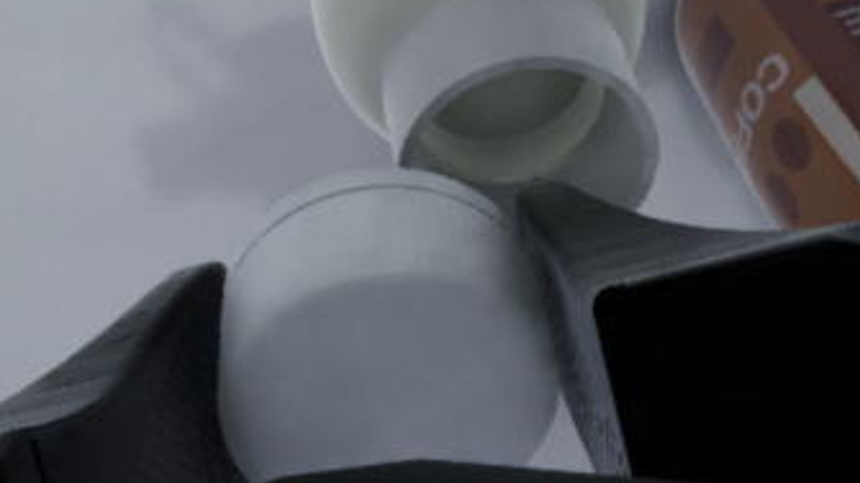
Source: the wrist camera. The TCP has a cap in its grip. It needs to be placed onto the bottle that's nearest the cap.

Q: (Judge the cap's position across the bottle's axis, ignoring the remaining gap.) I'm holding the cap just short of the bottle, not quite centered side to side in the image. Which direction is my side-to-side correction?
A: Rightward.
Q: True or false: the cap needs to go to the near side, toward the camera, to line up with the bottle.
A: True
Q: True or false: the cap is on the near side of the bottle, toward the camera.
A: False
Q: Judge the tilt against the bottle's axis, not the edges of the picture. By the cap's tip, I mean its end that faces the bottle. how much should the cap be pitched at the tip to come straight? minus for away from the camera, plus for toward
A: +6°
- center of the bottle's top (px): [529, 167]
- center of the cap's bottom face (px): [380, 301]
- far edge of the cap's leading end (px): [407, 419]
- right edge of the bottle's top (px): [660, 142]
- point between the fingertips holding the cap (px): [386, 303]
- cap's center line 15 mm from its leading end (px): [389, 391]
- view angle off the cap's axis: 40 degrees
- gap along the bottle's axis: 0.7 cm
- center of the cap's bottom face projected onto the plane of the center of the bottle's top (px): [376, 261]
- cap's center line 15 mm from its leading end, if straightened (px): [390, 401]
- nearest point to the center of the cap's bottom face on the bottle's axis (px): [540, 204]
